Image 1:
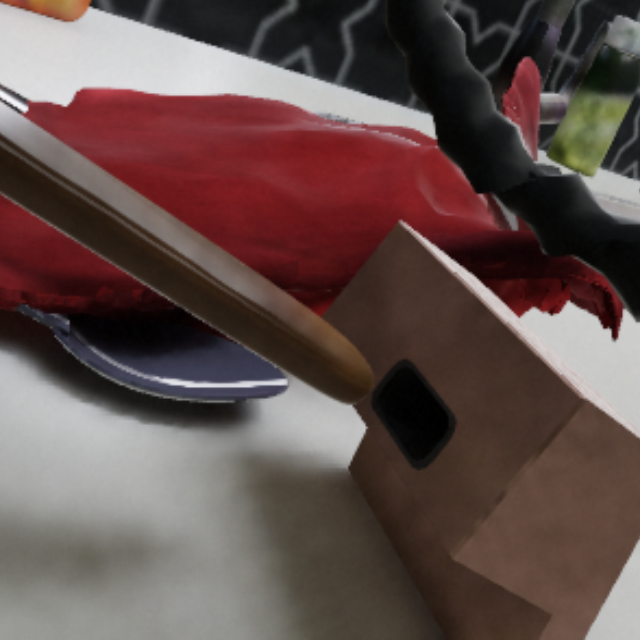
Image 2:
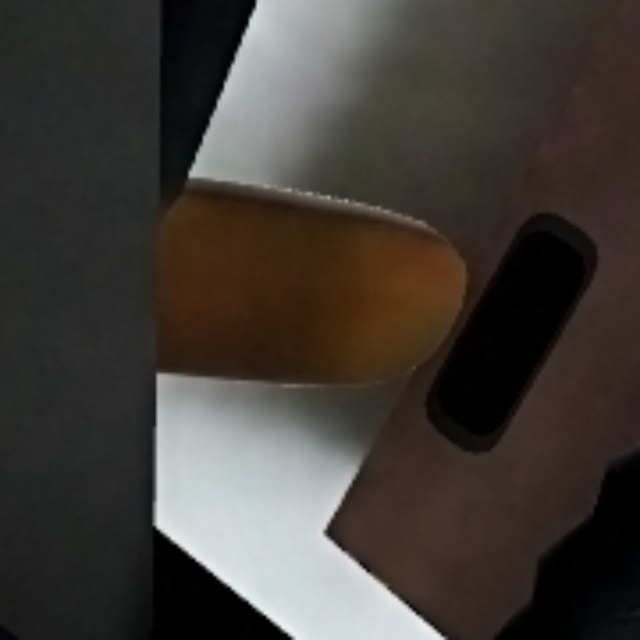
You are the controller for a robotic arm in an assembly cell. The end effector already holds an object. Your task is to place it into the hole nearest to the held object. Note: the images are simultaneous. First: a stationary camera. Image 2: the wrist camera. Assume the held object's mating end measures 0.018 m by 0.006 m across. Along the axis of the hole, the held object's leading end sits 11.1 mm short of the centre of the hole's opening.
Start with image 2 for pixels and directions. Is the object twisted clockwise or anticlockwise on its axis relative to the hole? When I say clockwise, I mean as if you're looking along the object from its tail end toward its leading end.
clockwise
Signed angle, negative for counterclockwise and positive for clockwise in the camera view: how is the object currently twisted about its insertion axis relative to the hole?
5°
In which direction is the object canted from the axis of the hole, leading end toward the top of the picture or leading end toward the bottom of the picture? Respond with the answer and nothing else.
up
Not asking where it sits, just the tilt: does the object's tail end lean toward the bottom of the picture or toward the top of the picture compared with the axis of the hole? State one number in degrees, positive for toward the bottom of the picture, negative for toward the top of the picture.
+5
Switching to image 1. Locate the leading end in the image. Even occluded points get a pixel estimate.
(362, 381)
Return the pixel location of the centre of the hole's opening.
(411, 411)
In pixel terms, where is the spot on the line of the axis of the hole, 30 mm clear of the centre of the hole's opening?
(274, 323)
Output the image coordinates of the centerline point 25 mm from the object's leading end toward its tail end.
(249, 305)
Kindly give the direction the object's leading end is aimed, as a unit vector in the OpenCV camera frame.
[0.66, 0.51, 0.55]
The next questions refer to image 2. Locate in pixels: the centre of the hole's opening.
(510, 333)
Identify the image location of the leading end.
(439, 313)
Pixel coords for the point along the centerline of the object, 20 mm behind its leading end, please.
(303, 291)
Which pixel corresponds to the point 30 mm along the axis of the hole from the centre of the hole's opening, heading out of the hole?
(316, 276)
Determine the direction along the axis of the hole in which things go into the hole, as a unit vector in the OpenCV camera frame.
[0.70, 0.18, 0.69]
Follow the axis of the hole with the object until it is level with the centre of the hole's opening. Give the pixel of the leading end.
(507, 333)
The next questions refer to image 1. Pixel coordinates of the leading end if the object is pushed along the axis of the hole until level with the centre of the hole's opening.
(410, 412)
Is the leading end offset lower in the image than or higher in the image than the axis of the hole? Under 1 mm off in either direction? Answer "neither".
neither
